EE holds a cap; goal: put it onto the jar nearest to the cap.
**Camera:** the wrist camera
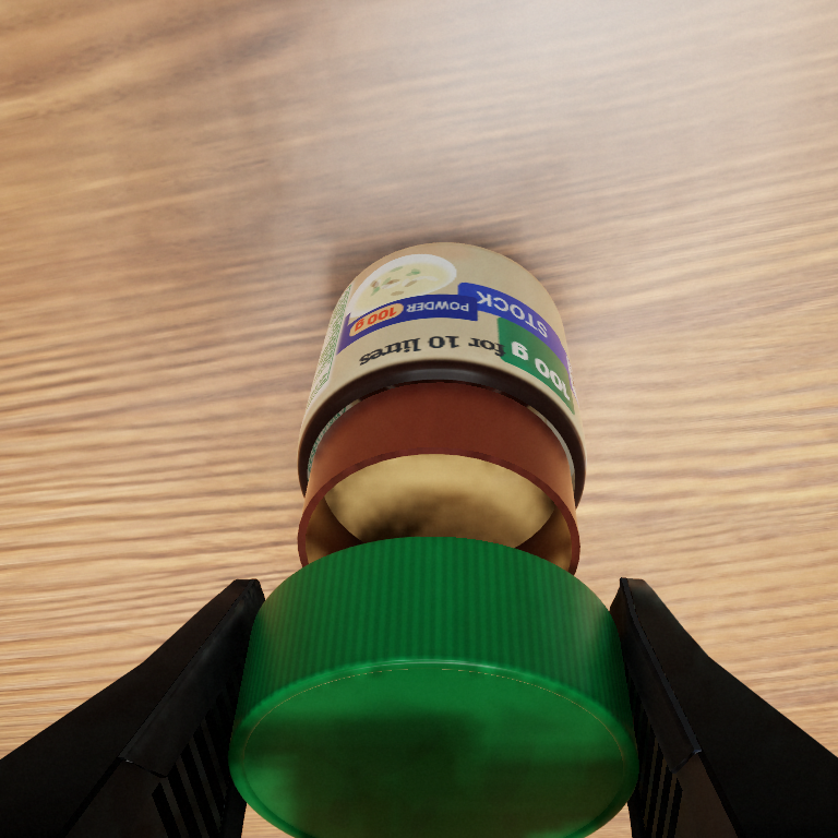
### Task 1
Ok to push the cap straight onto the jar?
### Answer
Yes. It's lined up and straight, so guide it straight on.

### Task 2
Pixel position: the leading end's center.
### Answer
(434, 661)

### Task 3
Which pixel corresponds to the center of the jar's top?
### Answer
(437, 554)

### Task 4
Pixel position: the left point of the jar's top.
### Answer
(296, 548)

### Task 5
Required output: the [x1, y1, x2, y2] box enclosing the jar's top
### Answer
[297, 449, 577, 639]

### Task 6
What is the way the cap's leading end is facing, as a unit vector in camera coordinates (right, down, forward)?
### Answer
[0.03, -0.63, 0.77]

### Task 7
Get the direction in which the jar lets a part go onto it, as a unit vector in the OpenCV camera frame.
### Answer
[0.05, -0.62, 0.78]

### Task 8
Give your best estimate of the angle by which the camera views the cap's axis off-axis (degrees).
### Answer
55

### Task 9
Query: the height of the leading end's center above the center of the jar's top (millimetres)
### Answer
26.4

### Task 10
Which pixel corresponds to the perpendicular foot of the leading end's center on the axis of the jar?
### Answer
(433, 661)

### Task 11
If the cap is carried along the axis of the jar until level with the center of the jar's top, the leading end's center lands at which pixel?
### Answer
(438, 554)

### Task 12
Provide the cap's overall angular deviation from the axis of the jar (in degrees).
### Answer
1
